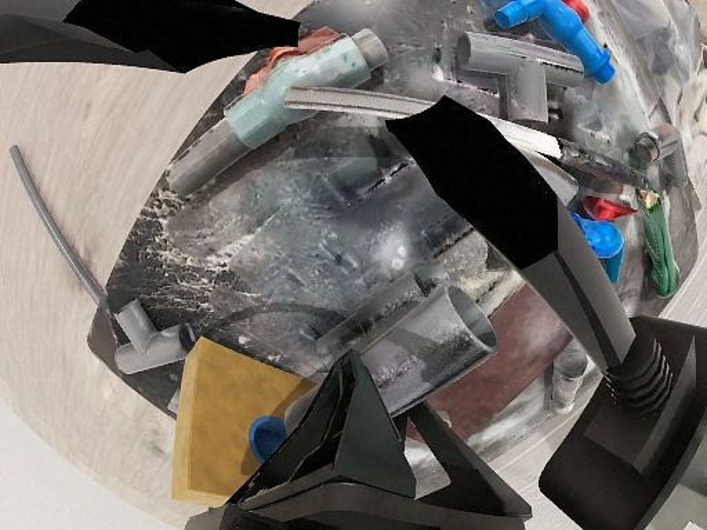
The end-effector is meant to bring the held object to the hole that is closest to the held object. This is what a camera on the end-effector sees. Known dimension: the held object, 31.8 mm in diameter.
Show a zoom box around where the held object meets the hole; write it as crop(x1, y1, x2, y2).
crop(230, 250, 510, 530)
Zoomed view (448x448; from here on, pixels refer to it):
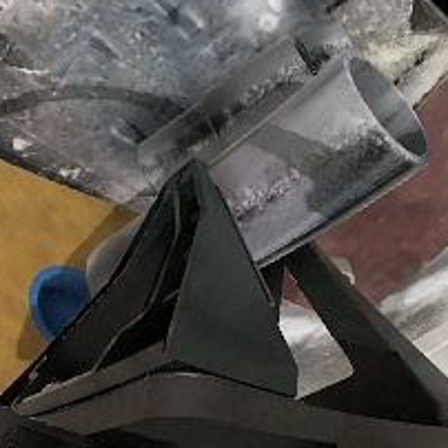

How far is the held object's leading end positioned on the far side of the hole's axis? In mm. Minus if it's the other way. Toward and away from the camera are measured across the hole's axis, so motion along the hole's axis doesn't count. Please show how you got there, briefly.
Leading end at (127, 282), hole at (75, 311)
Gap along the axis ≈ 34.3 mm
Pushed straight in, it lands at (72, 318)
Its miss has a component of 6.6 px toward the camera
Scale that way ≈ 1.88 px/mm
Offset = 6.6 / 1.88 = 3.5 mm
Final answer: -3.5

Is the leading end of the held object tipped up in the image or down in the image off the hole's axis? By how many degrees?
3° up

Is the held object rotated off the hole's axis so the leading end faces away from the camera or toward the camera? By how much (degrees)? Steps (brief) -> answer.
If it were straight, the held object would be seen about 49° from end-on
It's seen about 38° from end-on
Its back end leans 49 - 38 = 11° toward the camera, so its leading end points away from the camera
Final answer: 11° away
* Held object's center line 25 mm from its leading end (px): (170, 256)
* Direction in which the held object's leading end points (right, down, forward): [-0.62, 0.65, 0.44]
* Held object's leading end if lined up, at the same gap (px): (130, 275)
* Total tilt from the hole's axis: 11°
